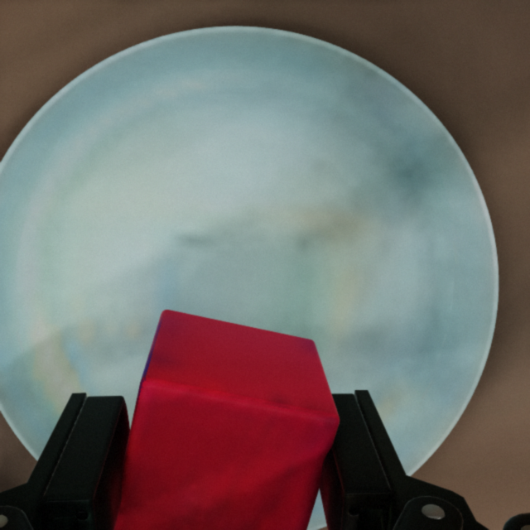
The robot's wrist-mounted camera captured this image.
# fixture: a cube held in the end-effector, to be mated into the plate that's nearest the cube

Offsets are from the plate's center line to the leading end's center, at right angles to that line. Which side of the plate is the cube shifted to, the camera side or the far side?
The far side, 24 mm.
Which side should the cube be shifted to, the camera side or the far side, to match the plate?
The camera side, 24 mm.
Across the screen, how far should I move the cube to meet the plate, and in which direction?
8 mm to the right
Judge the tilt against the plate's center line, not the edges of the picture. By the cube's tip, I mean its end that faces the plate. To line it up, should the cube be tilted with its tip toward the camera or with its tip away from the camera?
Tilt it 5° with its tip away from the camera.
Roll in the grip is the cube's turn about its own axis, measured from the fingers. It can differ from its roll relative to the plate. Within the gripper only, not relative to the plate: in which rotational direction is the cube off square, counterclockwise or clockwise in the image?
Clockwise
